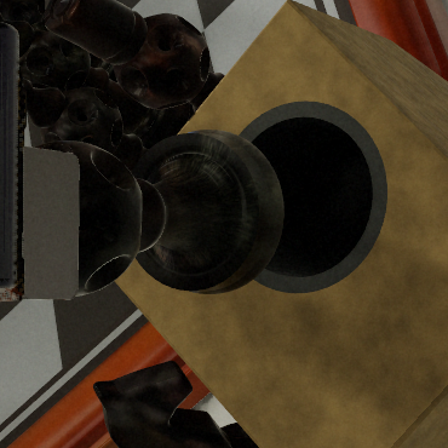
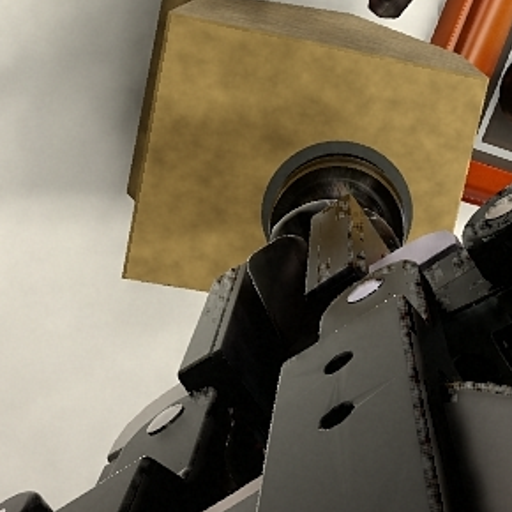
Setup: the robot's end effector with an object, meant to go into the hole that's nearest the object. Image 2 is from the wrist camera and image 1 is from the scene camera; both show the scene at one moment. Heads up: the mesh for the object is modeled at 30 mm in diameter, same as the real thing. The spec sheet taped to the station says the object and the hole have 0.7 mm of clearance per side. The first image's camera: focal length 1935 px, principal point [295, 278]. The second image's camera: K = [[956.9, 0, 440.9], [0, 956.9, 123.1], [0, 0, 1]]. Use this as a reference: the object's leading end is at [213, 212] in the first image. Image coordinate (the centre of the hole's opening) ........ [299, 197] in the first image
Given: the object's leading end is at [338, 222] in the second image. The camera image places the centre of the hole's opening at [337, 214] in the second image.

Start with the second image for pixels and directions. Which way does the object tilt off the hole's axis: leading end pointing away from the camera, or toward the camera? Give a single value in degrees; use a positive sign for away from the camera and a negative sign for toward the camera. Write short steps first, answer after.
Leading end at [338, 222]
50 mm back along its center line: [327, 286]
If it were straight, that would be at [343, 307]
The difference has a component of 21.6 px toward the camera
At about 5.59 px/mm, that's 21.6 / 5.59 = 3.9 mm
Its tail end leans asin(3.9 / 50) = 4° that way, so its leading end points away from the camera
Final answer: 4
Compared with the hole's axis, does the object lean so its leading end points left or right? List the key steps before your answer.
Leading end at [338, 222]
50 mm back along its center line: [327, 286]
If it were straight, that would be at [343, 307]
The difference has a component of 14.9 px left
At about 5.95 px/mm, that's 14.9 / 5.95 = 2.5 mm
Its tail end leans asin(2.5 / 50) = 3° that way, so its leading end points right
Final answer: right
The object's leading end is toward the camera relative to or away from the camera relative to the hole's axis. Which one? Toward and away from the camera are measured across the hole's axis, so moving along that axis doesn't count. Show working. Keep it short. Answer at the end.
The second image: leading end at [338, 222], hole at [337, 214]
The first image: leading end at [213, 212], hole at [299, 197]
Let g be the gap along the axis, d the offset away from the second image's camera, and s the offset to the right in the second image
s ≈ 0.1 mm
In the second image it looks 1.9 mm out along the axis: 0.28 g + 0.96 d = 1.9
In the first image it looks 14.8 mm out along the axis: 0.47 g - 0.26 d + 0.85 s = 14.8
Solving: g = 27.9 mm, d = -6.2 mm
Final answer: toward
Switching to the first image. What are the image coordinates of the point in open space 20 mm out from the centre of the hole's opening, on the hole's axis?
[250, 186]
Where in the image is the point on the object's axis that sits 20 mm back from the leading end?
[157, 212]
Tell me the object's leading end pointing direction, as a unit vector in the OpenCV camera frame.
[0.45, -0.03, 0.89]
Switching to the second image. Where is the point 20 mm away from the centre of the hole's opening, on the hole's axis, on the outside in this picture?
[339, 238]
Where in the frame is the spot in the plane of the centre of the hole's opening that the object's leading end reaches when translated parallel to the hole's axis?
[336, 190]
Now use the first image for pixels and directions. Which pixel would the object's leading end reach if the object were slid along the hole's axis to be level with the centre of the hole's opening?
[284, 224]
